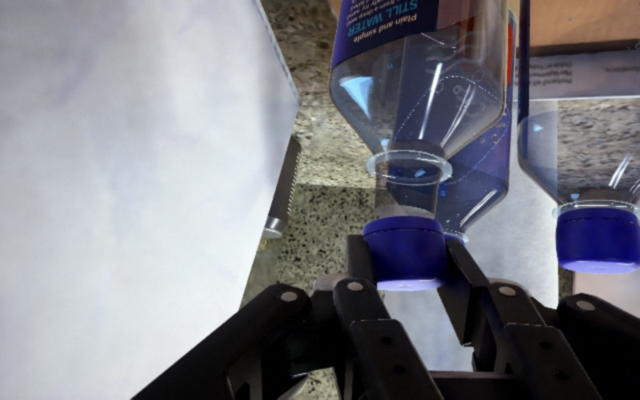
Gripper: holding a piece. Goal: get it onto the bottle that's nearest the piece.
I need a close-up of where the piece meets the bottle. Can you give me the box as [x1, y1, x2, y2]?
[330, 160, 480, 310]
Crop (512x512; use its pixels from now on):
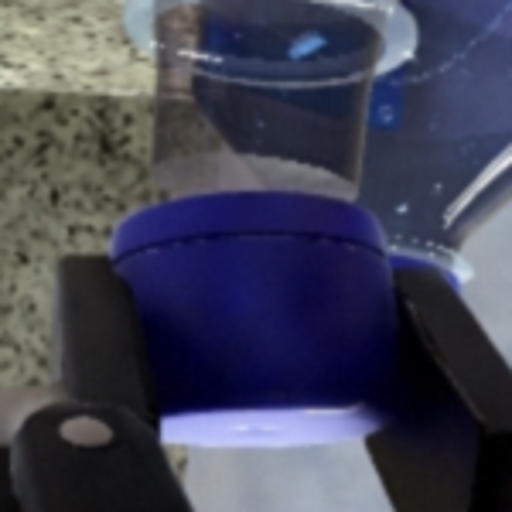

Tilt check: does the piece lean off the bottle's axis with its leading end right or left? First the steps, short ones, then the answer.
Leading end at (244, 228)
20 mm back along its center line: (253, 412)
If it were straight, that would be at (226, 411)
The difference has a component of 27.0 px right
At about 9.7 px/mm, that's 27.0 / 9.7 = 2.8 mm
Its tail end leans asin(2.8 / 20) = 8° that way, so its leading end points left
Answer: Left

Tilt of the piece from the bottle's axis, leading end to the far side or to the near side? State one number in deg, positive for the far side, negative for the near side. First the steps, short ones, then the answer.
If it were straight, the piece would be seen about 75° from end-on
It's seen about 74° from end-on
Its tail end leans 75 - 74 = 1° to the near side, so its leading end points to the far side
Answer: 1

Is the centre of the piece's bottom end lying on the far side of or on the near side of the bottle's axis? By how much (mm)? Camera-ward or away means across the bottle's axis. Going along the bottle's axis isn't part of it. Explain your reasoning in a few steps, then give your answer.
Leading end at (244, 228), bottle at (251, 186)
Gap along the axis ≈ 5.3 mm
Pushed straight on, it lands at (249, 182)
Its miss has a component of 3.9 px to the near side
Scale that way ≈ 2.53 px/mm
Offset = 3.9 / 2.53 = 1.5 mm
Answer: 1.5 mm to the near side

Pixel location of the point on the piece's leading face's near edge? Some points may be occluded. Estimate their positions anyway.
(247, 188)

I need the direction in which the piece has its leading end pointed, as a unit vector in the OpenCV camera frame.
[0.01, -0.94, 0.33]

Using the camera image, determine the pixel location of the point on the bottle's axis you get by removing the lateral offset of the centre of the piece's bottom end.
(247, 232)
